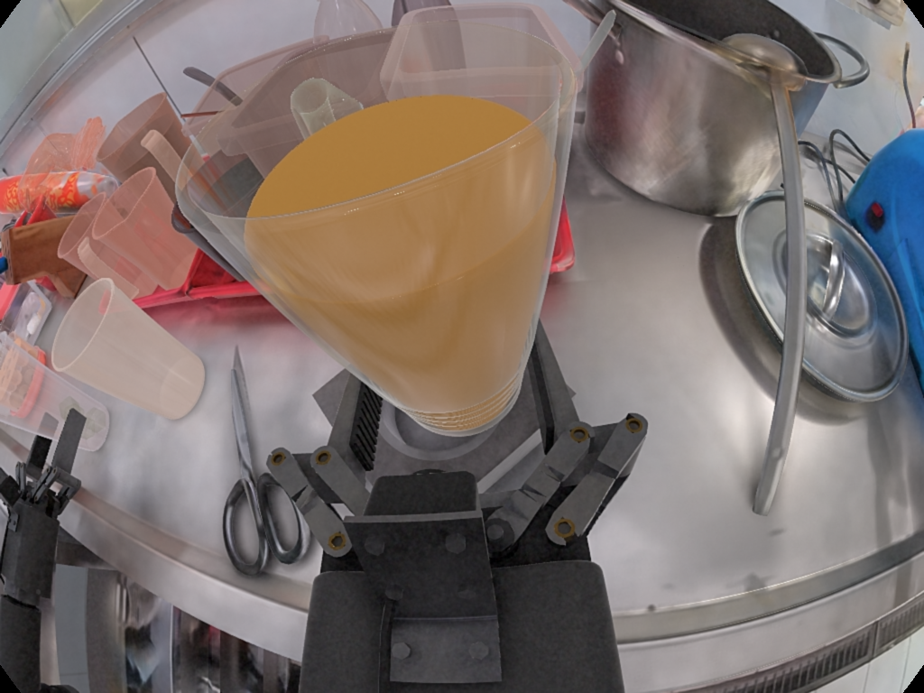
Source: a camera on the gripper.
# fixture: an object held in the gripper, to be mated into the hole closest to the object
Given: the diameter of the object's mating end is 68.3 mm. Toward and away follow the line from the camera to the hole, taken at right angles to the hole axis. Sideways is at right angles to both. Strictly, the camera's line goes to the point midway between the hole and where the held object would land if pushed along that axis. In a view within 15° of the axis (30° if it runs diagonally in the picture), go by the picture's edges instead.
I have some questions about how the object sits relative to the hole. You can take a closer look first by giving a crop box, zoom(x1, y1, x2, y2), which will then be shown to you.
zoom(210, 0, 720, 510)
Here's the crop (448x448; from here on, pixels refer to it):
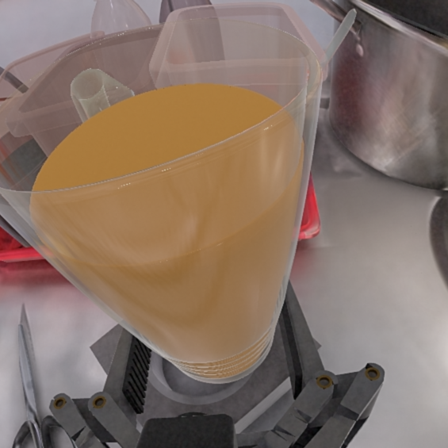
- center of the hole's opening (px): (198, 342)
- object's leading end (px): (219, 332)
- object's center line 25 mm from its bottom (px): (213, 315)
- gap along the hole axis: 1.48 cm
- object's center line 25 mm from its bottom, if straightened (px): (213, 315)
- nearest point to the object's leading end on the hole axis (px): (193, 334)
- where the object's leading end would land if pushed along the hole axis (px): (222, 341)
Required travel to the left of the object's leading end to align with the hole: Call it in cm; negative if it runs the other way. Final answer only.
1.45
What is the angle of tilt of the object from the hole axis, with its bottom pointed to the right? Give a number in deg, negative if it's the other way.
-1
